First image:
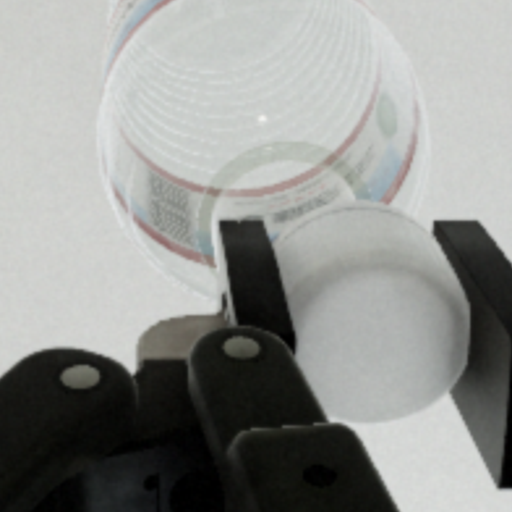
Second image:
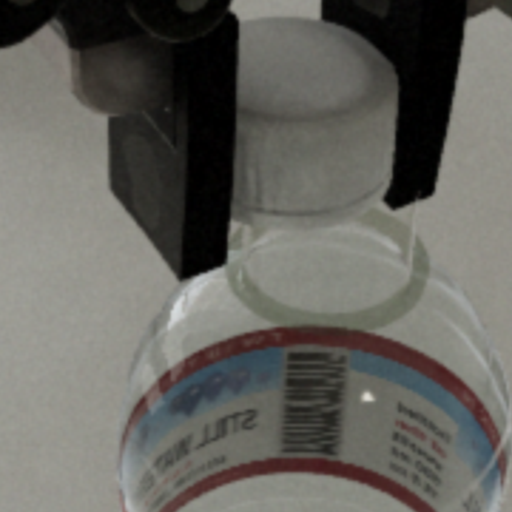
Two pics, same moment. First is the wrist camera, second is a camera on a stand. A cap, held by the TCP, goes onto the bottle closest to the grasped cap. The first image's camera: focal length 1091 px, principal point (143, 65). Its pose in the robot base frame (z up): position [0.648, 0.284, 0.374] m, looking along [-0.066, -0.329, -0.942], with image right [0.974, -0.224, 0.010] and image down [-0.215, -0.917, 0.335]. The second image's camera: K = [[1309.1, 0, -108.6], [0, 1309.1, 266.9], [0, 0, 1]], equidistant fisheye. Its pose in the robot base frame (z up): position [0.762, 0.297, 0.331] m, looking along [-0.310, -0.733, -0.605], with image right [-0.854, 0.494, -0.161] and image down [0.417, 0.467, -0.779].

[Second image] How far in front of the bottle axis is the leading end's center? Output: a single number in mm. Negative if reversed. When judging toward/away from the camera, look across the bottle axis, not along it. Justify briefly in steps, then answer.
The second image: leading end at (285, 162), bottle at (327, 257)
The first image: leading end at (352, 288), bottle at (286, 227)
Let g be the gap along the axis, d the offset away from the second image's camera, and s the offset to the right in the second image
s ≈ -6.3 mm
In the second image it looks 12.1 mm out along the axis: 0.79 g + 0.62 d + 0.01 s = 12.1
In the first image it looks 7.0 mm across the axis (right is positive): -0.76 d - 0.65 s = 7.0
Solving: g = 18.4 mm, d = -3.8 mm
Answer: 3.8
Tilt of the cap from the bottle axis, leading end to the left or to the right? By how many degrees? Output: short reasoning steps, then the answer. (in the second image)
Leading end at (285, 162)
10 mm back along its center line: (288, 99)
If it were straight, that would be at (286, 97)
The difference has a component of 2.7 px to the right
At about 7.77 px/mm, that's 2.7 / 7.77 = 0.3 mm
Its back end leans asin(0.3 / 10) = 2° that way, so its leading end points to the left
Answer: 2° left
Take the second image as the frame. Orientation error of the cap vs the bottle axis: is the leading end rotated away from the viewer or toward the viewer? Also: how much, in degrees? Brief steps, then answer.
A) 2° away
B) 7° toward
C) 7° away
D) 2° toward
If it were straight, the cap would be seen about 56° from end-on
It's seen about 54° from end-on
Its back end leans 56 - 54 = 2° toward the viewer, so its leading end points away from the viewer
Answer: A
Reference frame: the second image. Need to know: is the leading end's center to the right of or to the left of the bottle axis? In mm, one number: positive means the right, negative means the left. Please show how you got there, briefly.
Leading end at (285, 162), bottle at (327, 257)
Gap along the axis ≈ 18.6 mm
Pushed straight on, it lands at (282, 273)
Its miss has a component of 43.9 px to the left
Scale that way ≈ 7.0 px/mm
Offset = 43.9 / 7.0 = 6.3 mm
Answer: -6.3
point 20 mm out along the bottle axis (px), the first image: (304, 292)
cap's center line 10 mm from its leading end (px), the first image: (365, 323)
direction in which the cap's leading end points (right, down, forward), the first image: [0.00, -0.29, 0.96]
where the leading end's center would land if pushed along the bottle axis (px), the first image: (330, 228)
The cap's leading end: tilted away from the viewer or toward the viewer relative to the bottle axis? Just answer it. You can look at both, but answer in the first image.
away
